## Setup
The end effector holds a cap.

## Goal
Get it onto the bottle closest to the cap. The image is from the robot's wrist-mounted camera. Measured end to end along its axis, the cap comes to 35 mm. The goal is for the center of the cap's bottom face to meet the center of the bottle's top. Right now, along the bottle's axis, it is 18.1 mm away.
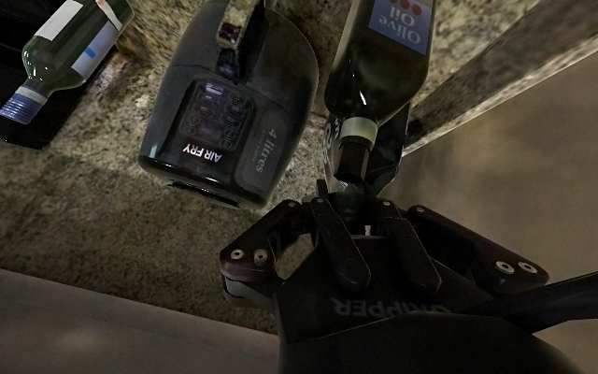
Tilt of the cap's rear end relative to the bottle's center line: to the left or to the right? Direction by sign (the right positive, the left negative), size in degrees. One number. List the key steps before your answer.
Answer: Leading end at [343, 197]
20 mm back along its center line: [344, 222]
If it were straight, that would be at [338, 221]
The difference has a component of 6.2 px to the right
At about 1.34 px/mm, that's 6.2 / 1.34 = 4.6 mm
Its rear end leans asin(4.6 / 20) = 13° that way, so its leading end points to the left
=> 13
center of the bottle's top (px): [348, 178]
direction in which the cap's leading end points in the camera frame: [0.05, -0.95, 0.32]
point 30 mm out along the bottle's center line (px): [340, 212]
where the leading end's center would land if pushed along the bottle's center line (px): [348, 176]
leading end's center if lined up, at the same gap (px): [343, 198]
